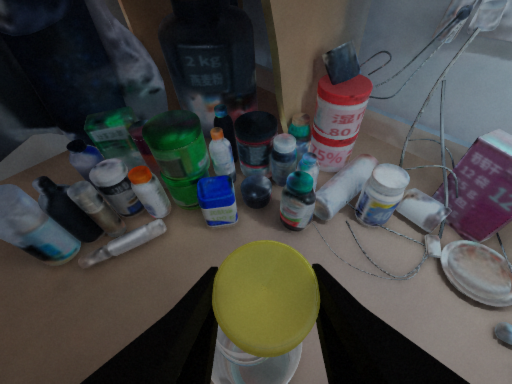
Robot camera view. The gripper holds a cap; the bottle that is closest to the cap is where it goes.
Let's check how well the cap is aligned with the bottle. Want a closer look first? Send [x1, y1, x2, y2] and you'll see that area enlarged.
[170, 194, 360, 384]
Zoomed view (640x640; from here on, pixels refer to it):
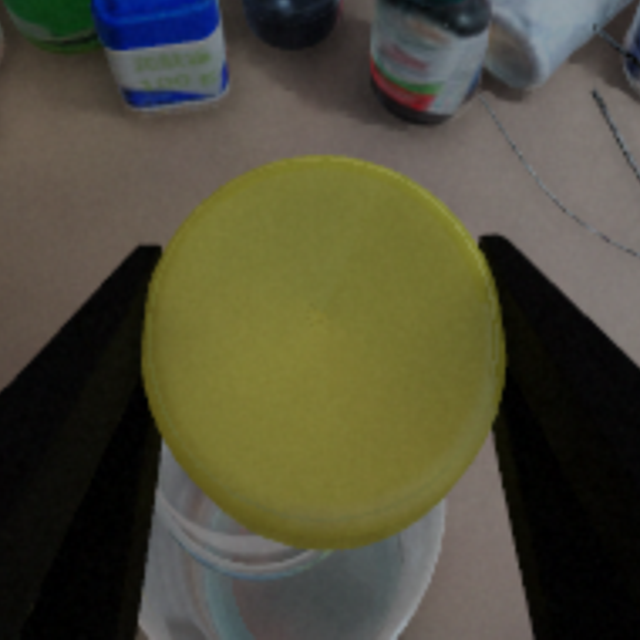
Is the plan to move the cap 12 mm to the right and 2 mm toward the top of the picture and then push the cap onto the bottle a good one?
Not yet. That move goes the wrong way. Tilt the cap's rear end 3 degrees toward the top of the picture, pivoting on its leading end. Move the cap 12 mm to the left and 2 mm toward the top of the picture. Then guide it straight on.
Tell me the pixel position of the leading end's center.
[323, 357]
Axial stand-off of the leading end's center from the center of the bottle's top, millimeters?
26 mm
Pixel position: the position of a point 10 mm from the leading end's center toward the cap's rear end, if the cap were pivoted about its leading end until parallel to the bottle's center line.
[320, 331]
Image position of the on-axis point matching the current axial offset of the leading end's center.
[228, 343]
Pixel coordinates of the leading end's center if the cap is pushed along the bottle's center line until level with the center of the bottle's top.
[328, 409]
